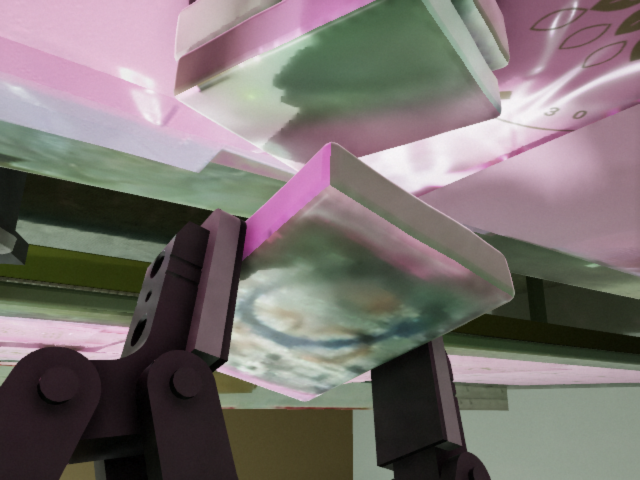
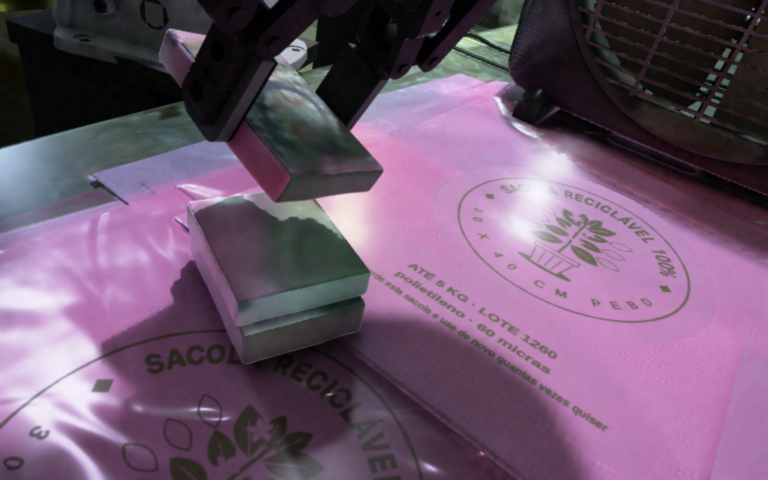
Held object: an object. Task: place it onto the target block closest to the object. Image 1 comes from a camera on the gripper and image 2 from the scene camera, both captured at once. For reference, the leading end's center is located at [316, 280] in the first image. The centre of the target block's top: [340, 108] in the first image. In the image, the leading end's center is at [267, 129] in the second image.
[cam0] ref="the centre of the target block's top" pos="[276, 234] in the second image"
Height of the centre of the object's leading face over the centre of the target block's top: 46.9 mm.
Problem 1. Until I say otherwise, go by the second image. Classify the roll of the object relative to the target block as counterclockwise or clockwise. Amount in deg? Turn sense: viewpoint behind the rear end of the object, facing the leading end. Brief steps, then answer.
Across its leading end, its midline runs from [214, 66] to [326, 199]
Matched to the target block, that would run from [238, 71] to [302, 199]
So it's rolled about 17° counterclockwise
Answer: counterclockwise, 17 deg

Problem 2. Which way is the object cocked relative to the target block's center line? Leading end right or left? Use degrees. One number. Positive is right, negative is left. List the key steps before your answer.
Leading end at [267, 129]
10 mm back along its center line: [278, 109]
If it were straight, that would be at [268, 106]
The difference has a component of 9.8 px right
At about 2.61 px/mm, that's 9.8 / 2.61 = 3.8 mm
Its rear end leans asin(3.8 / 10) = 22° that way, so its leading end points left
Answer: -22

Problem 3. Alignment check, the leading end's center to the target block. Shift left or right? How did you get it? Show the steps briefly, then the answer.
Leading end at [267, 129], target block at [276, 234]
Gap along the axis ≈ 46.9 mm
Pushed straight on, it lands at [260, 223]
Its miss has a component of 17.0 px left
Scale that way ≈ 2.28 px/mm
Offset = 17.0 / 2.28 = 7.5 mm
Answer: right

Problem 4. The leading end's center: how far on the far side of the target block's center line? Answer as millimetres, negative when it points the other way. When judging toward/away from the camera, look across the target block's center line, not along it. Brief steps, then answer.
The second image: leading end at [267, 129], target block at [276, 234]
The first image: leading end at [316, 280], target block at [340, 108]
Let g be the gap along the axis, d the offset away from the second image's camera, and s the offset to the right in the second image
s ≈ -7.5 mm
In the second image it looks 41.9 mm out along the axis: 0.8 g + 0.6 d + 0.01 s = 41.9
In the first image it looks -6.2 mm across the axis (right is positive): -0.99 d - 0.16 s = -6.2
Solving: g = 46.9 mm, d = 7.5 mm
Answer: 7.5

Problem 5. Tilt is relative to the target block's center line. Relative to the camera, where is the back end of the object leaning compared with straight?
Toward the camera

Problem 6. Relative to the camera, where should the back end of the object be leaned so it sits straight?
Away from the camera
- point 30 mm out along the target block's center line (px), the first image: [339, 209]
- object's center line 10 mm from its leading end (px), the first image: [314, 312]
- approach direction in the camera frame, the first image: [0.02, -0.95, 0.31]
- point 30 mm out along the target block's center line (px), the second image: [282, 176]
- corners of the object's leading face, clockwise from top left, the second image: [154, 58], [262, 72], [369, 193], [273, 207]
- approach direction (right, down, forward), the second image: [-0.19, 0.79, 0.58]
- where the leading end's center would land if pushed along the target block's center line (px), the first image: [319, 124]

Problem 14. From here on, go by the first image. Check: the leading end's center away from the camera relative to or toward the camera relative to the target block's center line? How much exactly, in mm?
away, 8.7 mm

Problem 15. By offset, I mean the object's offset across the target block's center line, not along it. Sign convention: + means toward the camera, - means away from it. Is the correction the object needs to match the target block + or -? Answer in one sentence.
The correction is +.
